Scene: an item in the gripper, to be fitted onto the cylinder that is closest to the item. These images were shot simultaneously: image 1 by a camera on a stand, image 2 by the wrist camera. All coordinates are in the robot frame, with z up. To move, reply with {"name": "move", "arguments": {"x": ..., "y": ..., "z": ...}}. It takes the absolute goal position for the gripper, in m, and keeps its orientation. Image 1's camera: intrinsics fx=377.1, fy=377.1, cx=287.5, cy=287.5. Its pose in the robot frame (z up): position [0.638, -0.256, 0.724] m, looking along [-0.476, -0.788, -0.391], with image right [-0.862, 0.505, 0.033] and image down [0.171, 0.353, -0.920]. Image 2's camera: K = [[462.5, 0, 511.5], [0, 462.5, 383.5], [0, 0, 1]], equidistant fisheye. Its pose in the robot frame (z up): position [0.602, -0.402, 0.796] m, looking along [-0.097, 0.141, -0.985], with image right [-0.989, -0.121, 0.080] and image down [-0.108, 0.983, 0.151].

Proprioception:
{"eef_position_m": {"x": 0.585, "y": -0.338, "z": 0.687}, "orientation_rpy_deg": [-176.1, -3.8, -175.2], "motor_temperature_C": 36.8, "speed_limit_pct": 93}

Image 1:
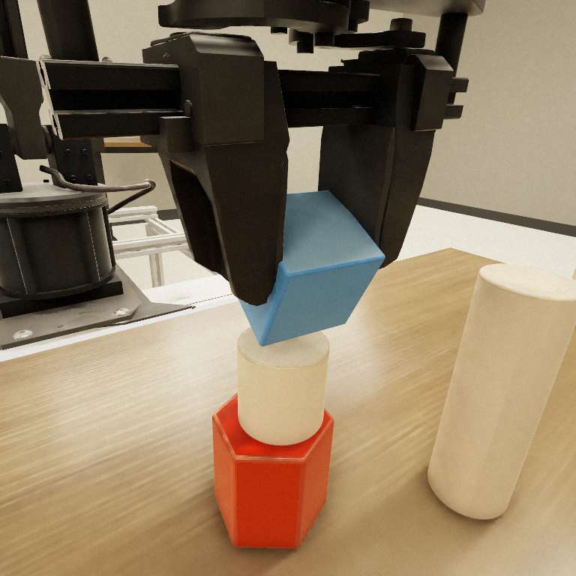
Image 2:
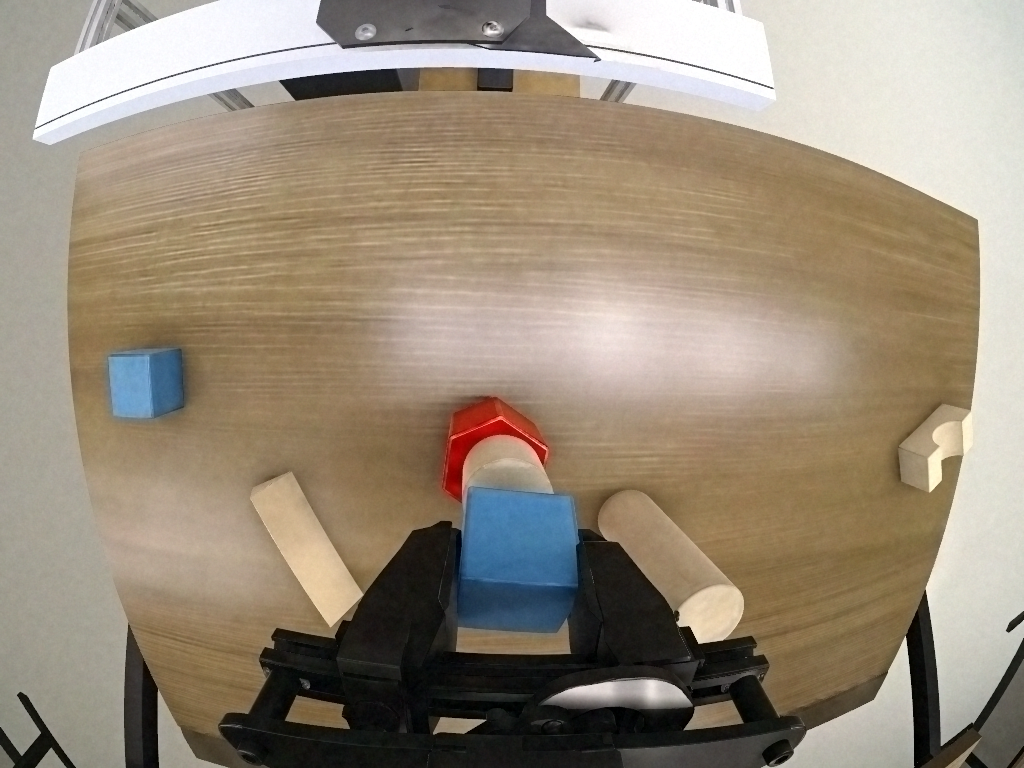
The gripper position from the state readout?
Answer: {"x": 0.585, "y": -0.338, "z": 0.687}
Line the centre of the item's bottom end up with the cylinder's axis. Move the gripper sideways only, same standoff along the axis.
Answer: {"name": "move", "arguments": {"x": 0.585, "y": -0.338, "z": 0.687}}
